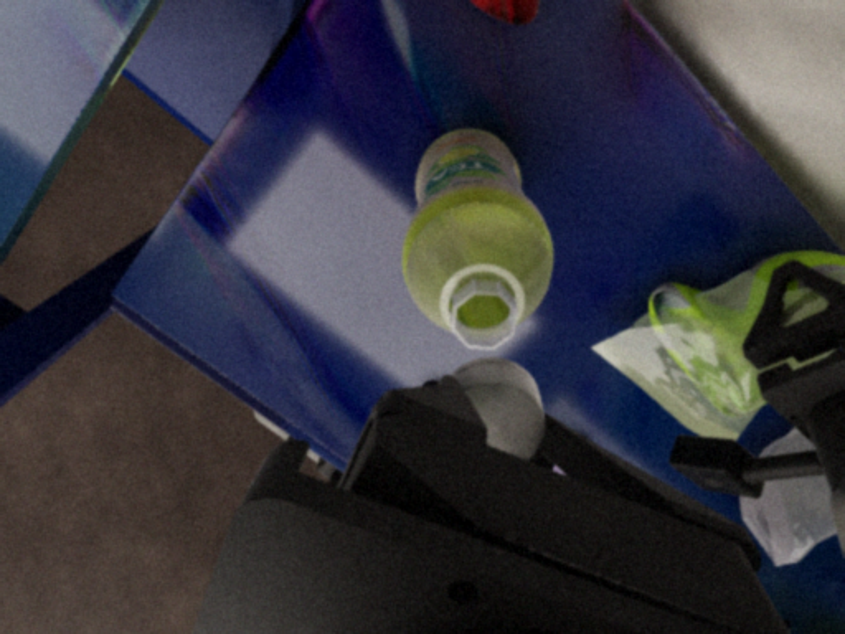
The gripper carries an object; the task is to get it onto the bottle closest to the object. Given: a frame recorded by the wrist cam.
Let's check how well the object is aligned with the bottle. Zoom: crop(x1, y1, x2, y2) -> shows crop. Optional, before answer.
crop(380, 220, 630, 470)
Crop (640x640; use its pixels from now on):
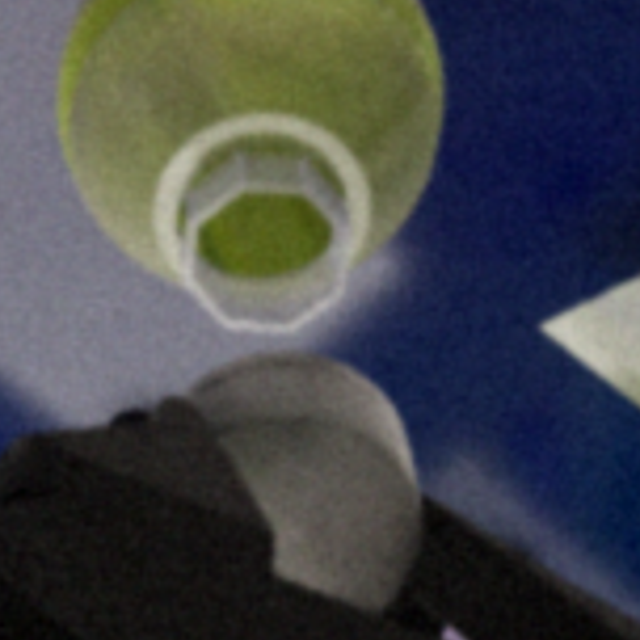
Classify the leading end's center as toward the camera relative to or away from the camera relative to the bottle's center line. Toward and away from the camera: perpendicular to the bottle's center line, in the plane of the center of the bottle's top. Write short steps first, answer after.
Leading end at (281, 464), bottle at (266, 258)
Gap along the axis ≈ 33.7 mm
Pushed straight on, it lands at (269, 330)
Its miss has a component of 71.8 px away from the camera
Scale that way ≈ 6.26 px/mm
Offset = 71.8 / 6.26 = 11.5 mm
Final answer: away
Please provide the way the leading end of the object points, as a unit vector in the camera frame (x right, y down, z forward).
[0.06, -0.37, 0.93]
